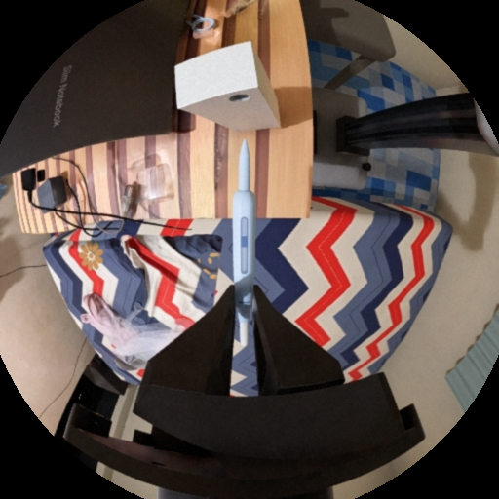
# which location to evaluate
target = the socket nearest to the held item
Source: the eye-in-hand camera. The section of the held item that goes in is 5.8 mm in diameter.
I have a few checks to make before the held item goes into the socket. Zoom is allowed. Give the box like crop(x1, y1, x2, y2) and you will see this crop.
crop(180, 50, 310, 180)
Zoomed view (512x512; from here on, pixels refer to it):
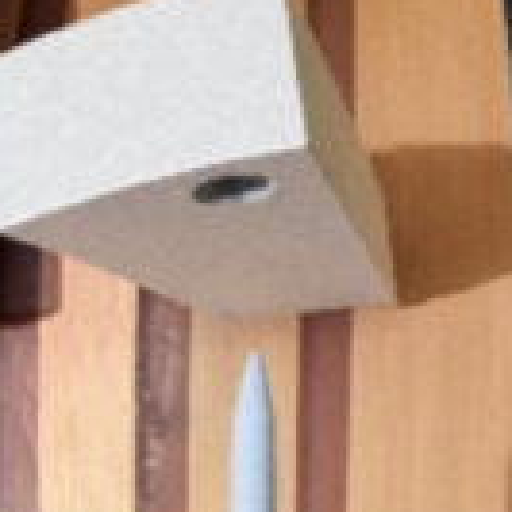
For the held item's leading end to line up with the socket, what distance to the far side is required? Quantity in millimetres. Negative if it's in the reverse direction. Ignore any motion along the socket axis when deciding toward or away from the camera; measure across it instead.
0.3
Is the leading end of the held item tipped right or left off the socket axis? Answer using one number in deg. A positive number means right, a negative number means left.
7
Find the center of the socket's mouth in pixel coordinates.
(234, 190)
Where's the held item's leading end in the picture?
(255, 351)
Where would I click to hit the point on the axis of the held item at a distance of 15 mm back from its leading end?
(254, 461)
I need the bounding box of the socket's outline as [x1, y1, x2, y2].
[191, 174, 277, 204]
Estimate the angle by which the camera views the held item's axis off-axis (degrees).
76 degrees
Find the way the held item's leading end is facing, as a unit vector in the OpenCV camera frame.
[0.01, -0.94, -0.34]
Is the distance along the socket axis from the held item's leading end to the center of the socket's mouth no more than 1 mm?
no
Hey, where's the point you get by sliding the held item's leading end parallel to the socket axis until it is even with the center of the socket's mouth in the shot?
(235, 189)
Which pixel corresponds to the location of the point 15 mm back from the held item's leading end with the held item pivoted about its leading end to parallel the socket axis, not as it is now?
(268, 460)
